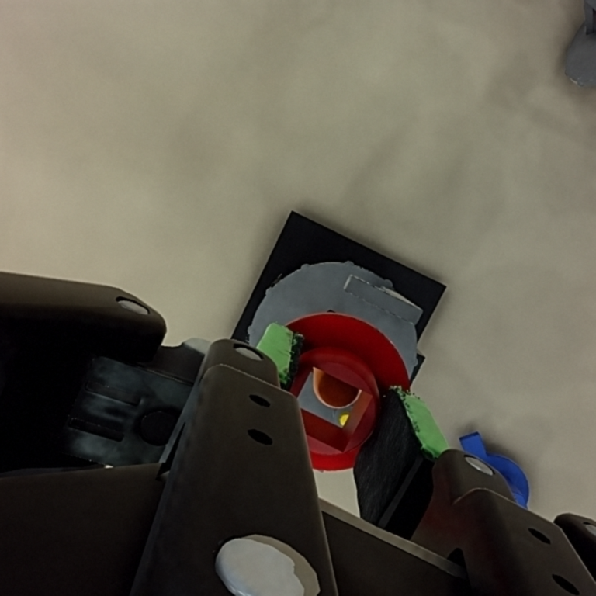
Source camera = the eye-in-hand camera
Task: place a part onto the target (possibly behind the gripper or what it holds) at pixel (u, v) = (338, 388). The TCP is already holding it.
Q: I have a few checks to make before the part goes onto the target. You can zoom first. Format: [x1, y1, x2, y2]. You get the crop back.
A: [200, 240, 460, 500]
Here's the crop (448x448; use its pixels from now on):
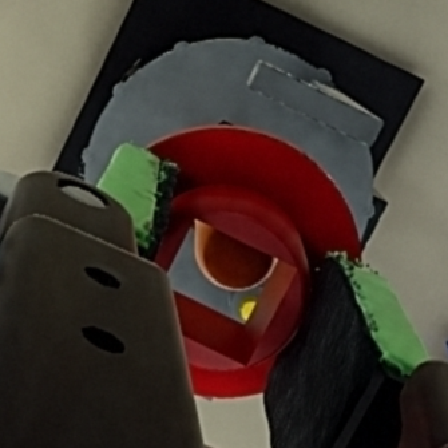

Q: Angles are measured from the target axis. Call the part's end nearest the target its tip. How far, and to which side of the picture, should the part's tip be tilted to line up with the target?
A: 2° to the left

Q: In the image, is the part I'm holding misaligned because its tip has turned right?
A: Yes

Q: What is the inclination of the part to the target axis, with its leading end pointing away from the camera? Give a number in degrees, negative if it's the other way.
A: -1

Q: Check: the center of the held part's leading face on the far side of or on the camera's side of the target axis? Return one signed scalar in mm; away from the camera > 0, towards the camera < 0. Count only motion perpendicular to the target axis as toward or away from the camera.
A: -3.1
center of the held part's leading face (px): [221, 258]
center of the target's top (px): [237, 255]
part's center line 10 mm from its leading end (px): [221, 279]
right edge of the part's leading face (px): [357, 244]
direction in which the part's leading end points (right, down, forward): [0.06, -0.12, 0.99]
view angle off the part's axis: 17°
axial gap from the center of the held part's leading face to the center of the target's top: 11.5 mm
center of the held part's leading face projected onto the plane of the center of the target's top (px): [219, 238]
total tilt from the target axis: 2°
